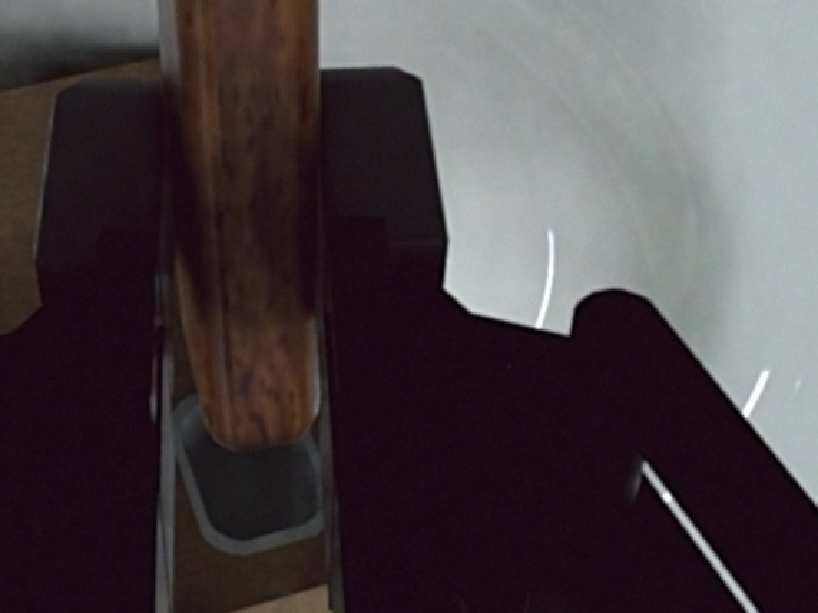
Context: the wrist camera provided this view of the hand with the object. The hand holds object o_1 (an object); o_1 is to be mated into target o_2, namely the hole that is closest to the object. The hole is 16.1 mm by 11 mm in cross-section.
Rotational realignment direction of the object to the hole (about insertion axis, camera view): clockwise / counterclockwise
counterclockwise
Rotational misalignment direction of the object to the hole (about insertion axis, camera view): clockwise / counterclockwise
clockwise
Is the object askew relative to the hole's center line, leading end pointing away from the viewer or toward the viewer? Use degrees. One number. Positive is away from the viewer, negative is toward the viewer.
+0.4
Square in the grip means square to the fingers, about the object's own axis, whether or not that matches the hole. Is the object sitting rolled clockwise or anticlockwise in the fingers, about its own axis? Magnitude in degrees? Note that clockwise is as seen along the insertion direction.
anticlockwise, 10.4°
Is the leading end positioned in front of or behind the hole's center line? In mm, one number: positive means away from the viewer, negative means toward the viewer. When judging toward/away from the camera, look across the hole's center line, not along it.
-2.0
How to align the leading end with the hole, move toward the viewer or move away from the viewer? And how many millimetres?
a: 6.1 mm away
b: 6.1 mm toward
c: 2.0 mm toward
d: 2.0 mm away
d
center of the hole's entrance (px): (250, 463)
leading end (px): (251, 392)
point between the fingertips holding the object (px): (240, 116)
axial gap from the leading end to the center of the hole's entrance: 13.4 mm
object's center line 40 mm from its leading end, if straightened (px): (235, 50)
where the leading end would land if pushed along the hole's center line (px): (255, 480)
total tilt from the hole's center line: 0.5°
